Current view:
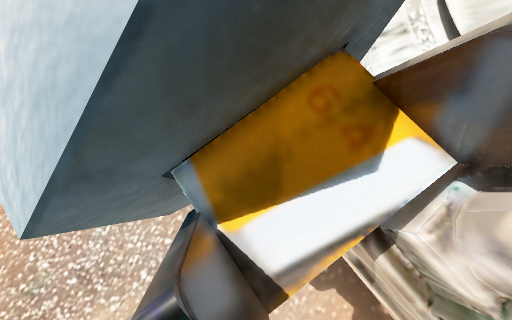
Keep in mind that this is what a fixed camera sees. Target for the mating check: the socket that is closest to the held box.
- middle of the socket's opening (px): [260, 127]
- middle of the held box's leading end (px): [262, 127]
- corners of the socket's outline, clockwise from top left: [160, 176], [349, 41], [316, 100], [199, 185]
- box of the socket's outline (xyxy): [160, 41, 349, 185]
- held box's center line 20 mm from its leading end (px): [307, 182]
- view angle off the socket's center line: 74.7°
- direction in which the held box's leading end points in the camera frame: [-0.59, -0.77, 0.22]
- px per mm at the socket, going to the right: 3.3
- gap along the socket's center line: 1.0 mm
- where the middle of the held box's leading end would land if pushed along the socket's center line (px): [259, 124]
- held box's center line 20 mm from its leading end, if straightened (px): [306, 182]
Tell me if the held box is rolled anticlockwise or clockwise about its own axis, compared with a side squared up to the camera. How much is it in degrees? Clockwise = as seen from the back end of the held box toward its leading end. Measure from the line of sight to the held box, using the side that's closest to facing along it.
10.4° clockwise
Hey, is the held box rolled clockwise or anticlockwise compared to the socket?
anticlockwise
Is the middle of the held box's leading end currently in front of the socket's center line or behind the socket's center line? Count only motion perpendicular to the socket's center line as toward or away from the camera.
in front
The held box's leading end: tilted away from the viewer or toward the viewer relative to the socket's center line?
away
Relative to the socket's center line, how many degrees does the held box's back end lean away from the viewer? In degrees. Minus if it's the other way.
-3.5
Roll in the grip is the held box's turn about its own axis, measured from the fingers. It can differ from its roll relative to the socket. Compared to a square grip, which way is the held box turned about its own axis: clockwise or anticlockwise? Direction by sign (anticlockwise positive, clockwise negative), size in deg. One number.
1.5
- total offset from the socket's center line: 2.7 mm
